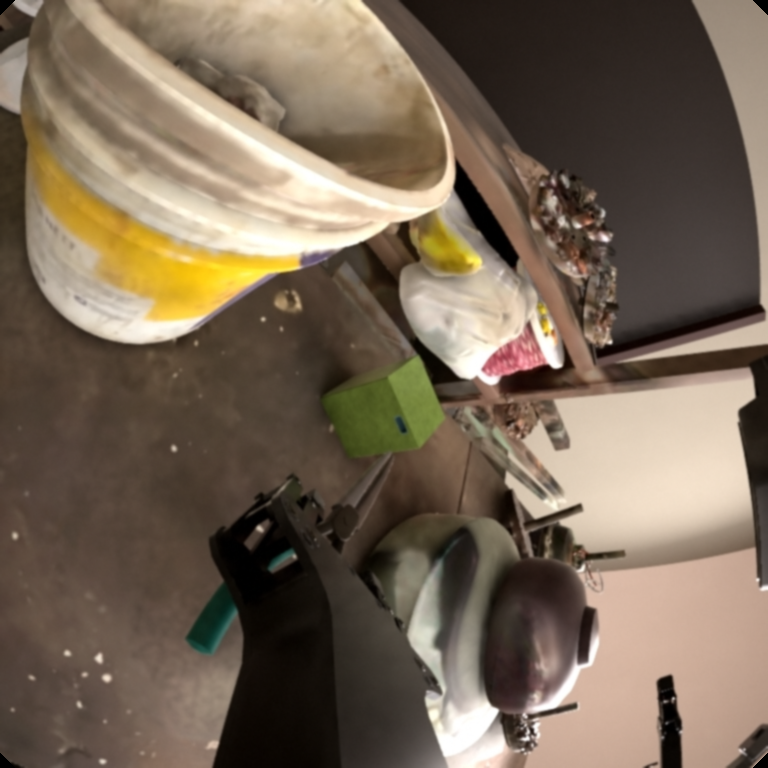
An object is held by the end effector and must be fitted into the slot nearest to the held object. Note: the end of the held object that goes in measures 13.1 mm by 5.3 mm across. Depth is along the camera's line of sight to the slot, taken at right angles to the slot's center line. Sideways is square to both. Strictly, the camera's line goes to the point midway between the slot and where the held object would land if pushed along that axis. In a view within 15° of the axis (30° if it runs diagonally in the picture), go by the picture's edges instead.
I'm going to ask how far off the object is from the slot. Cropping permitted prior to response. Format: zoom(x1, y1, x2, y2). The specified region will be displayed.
zoom(320, 380, 440, 500)
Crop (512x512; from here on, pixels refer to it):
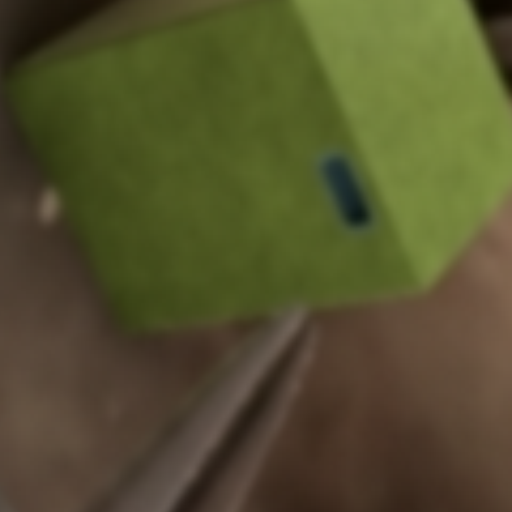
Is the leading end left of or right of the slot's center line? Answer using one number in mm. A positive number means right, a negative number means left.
10.1
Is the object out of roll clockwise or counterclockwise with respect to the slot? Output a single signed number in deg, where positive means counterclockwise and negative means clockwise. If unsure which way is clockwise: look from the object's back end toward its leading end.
9
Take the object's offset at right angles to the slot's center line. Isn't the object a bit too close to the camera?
No
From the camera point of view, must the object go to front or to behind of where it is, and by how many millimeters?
To front, 2.9 mm
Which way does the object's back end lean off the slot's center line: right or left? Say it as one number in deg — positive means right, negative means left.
4
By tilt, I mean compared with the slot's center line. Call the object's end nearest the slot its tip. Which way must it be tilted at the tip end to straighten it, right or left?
right
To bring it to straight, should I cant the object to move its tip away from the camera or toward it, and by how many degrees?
Tip toward the camera, 14°
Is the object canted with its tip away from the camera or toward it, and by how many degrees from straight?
Tip away from the camera, 14°
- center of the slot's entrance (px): (346, 192)
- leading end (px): (304, 315)
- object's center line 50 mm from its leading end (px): (198, 468)
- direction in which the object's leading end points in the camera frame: [0.32, -0.27, 0.91]
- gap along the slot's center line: 26.6 mm
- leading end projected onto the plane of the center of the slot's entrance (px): (377, 239)
